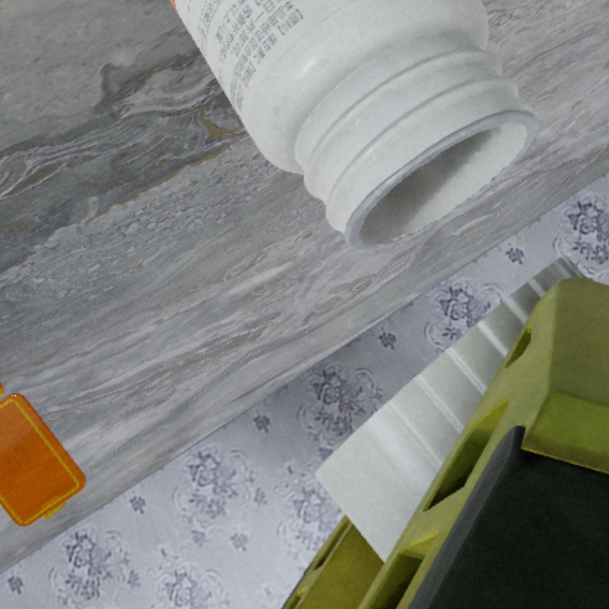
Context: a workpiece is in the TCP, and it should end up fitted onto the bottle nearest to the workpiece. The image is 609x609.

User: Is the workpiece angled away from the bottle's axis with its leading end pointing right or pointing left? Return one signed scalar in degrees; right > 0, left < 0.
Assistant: -8.0

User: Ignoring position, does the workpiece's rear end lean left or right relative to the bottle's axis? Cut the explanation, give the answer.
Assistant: right

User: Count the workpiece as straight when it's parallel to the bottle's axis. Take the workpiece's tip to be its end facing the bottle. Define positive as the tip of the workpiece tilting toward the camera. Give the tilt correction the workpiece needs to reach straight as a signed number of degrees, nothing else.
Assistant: -4.1

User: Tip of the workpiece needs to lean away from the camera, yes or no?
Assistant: Yes

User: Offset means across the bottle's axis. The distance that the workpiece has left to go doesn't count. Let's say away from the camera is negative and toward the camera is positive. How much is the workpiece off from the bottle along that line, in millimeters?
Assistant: +18.4 mm

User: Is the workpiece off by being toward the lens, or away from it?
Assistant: Toward the lens, 18.4 mm.
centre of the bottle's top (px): (444, 187)
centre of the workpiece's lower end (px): (442, 363)
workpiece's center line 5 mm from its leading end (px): (468, 394)
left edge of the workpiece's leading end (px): (319, 472)
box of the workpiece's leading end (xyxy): [315, 254, 565, 473]
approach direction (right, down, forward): [-0.52, -0.80, 0.29]
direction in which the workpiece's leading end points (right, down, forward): [-0.64, -0.73, 0.22]
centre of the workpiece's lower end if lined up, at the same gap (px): (534, 319)
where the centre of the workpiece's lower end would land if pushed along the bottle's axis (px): (344, 208)
